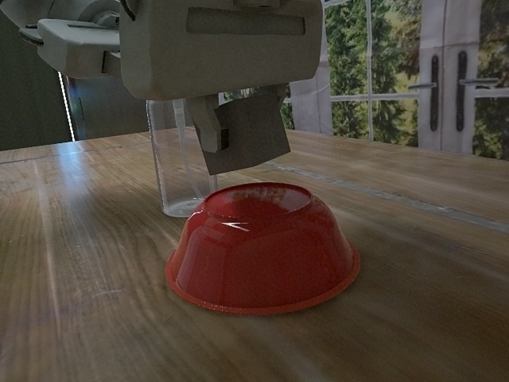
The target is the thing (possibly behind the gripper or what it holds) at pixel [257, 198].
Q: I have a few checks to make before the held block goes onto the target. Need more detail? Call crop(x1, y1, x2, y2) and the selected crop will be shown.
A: crop(190, 80, 350, 240)
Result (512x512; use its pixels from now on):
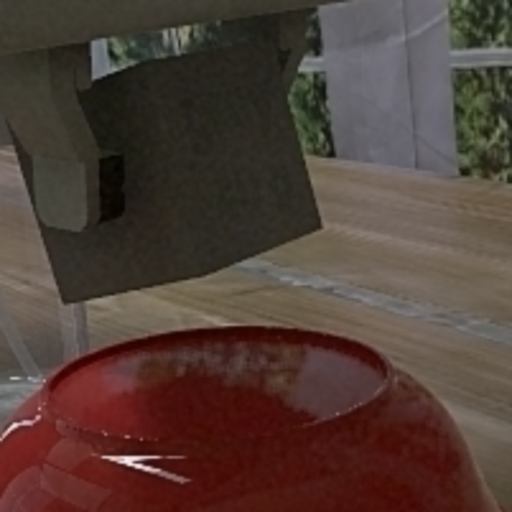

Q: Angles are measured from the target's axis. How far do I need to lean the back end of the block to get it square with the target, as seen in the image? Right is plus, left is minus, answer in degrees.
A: 12.1°

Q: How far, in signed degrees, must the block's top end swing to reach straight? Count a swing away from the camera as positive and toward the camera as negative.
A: -8.3°

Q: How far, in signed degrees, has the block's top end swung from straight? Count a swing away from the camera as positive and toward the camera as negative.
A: +8.3°

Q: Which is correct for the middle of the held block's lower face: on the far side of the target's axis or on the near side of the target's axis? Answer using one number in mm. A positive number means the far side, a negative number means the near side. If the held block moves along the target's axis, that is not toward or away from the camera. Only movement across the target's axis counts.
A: 28.9

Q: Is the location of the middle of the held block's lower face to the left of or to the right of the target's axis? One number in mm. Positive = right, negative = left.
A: -4.1

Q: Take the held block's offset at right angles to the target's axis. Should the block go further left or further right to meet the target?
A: right
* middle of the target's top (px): (216, 378)
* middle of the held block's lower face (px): (193, 267)
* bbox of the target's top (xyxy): [82, 339, 351, 427]
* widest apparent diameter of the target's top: 270 px
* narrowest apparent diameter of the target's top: 86 px
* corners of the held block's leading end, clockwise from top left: (61, 306), (184, 259), (325, 228), (205, 276)
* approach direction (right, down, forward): [0.07, 0.95, 0.30]
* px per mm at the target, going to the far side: 1.2
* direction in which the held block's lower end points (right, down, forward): [0.28, 0.95, 0.15]

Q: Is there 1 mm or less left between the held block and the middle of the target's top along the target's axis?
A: no
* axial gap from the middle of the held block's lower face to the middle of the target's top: 23.0 mm
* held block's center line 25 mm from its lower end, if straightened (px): (187, 176)
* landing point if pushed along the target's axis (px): (199, 347)
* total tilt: 14.6 degrees
